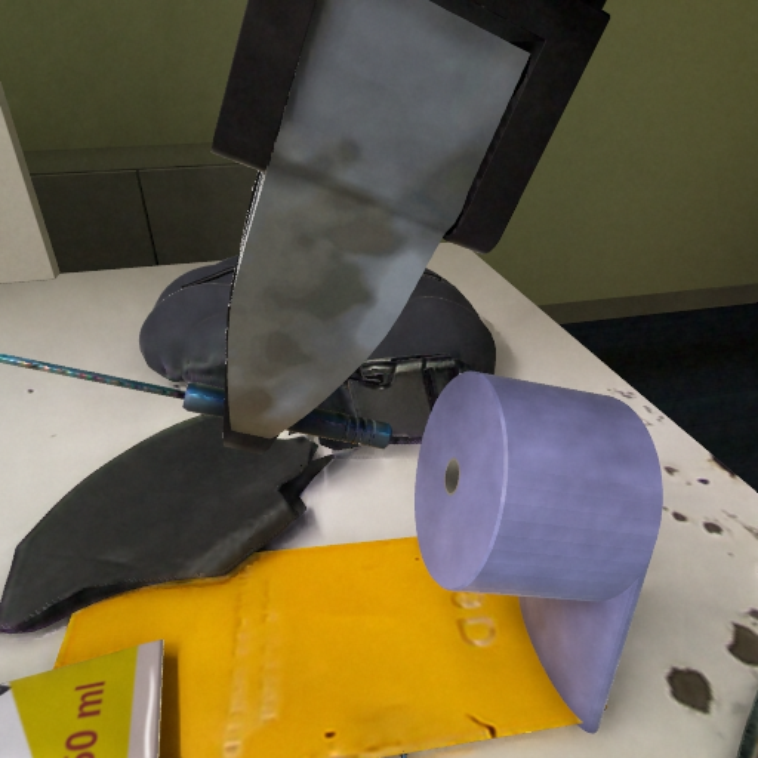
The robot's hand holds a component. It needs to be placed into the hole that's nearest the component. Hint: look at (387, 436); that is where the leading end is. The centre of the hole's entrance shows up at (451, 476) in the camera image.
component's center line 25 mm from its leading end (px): (280, 414)
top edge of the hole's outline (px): (453, 460)
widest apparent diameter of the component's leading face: 27 px
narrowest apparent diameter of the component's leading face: 9 px
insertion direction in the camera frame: [0.95, 0.16, 0.26]
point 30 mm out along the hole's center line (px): (323, 459)
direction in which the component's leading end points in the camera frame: [0.93, 0.22, 0.30]
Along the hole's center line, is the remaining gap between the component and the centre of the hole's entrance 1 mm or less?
no
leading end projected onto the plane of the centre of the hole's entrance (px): (449, 445)
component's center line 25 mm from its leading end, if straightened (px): (278, 420)
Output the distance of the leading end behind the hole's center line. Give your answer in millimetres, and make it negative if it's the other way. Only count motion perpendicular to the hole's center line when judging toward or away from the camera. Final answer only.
+3.6
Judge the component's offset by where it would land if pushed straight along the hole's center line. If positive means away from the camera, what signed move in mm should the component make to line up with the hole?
-3.6 mm
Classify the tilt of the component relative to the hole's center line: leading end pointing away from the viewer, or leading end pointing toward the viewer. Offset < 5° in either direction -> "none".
none
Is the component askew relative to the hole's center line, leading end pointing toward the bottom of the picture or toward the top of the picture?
down
